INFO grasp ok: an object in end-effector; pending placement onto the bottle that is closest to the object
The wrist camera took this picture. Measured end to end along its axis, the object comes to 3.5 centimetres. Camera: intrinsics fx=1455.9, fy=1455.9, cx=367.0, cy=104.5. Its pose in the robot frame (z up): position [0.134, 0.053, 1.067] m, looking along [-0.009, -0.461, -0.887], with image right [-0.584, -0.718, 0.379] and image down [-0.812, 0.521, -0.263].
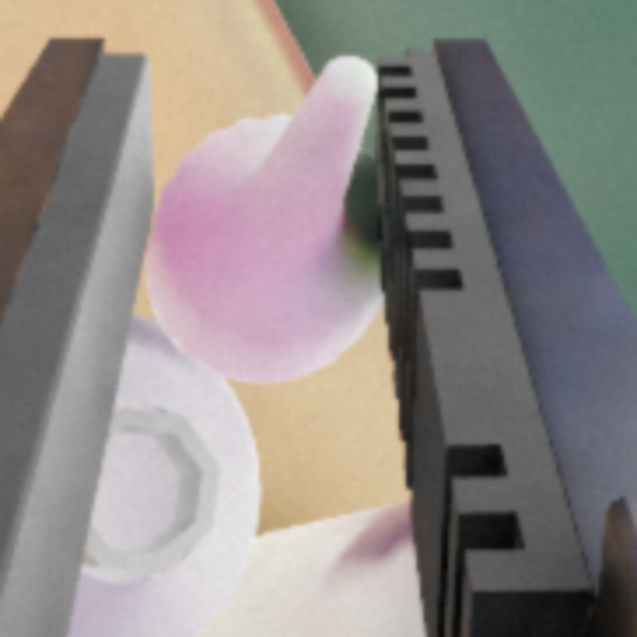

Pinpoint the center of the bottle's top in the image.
(142, 488)
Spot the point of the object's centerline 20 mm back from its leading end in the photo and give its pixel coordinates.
(299, 176)
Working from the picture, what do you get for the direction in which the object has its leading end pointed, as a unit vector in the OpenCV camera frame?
[-0.18, 0.38, 0.91]
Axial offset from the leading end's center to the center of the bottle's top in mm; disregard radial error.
Hard to tell when looking along the axis: roughly 5 to 18 mm. A side view would settle it.
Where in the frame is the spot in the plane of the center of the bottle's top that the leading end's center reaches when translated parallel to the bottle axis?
(199, 301)
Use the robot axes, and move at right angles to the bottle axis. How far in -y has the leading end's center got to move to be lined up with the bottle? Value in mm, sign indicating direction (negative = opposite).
-12
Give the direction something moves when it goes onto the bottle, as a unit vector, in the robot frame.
[0.00, 0.00, -1.00]
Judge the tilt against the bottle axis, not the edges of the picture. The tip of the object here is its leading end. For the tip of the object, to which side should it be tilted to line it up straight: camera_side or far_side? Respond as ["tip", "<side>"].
["tip", "camera_side"]
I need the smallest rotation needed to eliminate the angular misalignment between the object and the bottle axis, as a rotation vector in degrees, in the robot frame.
[5, -12, 0]
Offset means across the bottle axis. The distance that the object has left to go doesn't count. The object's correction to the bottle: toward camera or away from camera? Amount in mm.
Toward camera, 9 mm.
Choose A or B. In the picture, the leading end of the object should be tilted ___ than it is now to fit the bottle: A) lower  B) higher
B
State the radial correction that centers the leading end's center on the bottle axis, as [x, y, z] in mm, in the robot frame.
[-8.8, 12.4, 0.0]
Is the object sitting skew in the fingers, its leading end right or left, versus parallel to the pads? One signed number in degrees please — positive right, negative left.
-7.5
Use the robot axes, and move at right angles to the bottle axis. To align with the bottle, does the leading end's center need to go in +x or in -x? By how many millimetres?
9 mm -x
